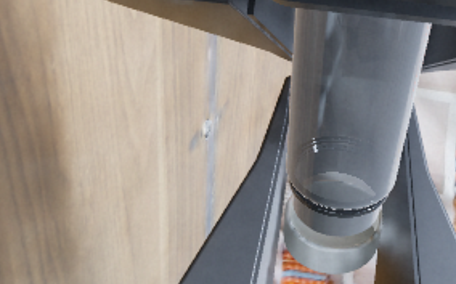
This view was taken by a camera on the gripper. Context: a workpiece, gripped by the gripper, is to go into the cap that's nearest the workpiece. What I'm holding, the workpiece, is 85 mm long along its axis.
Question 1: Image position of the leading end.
(336, 201)
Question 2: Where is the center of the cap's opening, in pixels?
(334, 210)
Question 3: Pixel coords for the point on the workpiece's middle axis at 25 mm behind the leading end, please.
(344, 143)
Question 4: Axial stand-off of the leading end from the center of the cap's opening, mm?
6.2 mm
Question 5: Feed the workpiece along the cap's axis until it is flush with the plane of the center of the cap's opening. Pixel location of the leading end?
(334, 214)
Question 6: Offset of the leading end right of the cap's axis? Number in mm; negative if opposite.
+0.2
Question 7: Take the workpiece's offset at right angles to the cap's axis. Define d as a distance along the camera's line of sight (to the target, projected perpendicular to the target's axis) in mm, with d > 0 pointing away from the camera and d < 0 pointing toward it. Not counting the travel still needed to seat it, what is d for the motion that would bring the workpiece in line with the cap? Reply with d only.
1.9
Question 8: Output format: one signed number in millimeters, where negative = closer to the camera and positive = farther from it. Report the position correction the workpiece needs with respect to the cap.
1.9
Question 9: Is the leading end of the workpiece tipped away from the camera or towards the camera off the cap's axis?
Away
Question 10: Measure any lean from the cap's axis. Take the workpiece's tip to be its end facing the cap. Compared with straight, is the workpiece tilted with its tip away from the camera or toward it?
It's tilted with its tip away from the camera.
